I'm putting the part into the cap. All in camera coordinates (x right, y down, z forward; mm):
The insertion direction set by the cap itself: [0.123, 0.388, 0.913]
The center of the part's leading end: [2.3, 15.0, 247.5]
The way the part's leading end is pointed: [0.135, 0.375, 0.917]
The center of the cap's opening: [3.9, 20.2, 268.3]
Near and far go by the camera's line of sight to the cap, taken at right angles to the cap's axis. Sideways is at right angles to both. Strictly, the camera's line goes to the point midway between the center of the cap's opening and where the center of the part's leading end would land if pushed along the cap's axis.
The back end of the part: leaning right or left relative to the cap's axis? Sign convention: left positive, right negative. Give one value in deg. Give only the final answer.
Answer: 0.9

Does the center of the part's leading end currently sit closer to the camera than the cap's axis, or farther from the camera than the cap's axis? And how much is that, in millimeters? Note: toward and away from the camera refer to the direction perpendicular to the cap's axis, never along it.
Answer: closer, 3 mm

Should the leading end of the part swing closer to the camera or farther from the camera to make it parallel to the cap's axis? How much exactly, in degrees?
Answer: closer, 0.5°
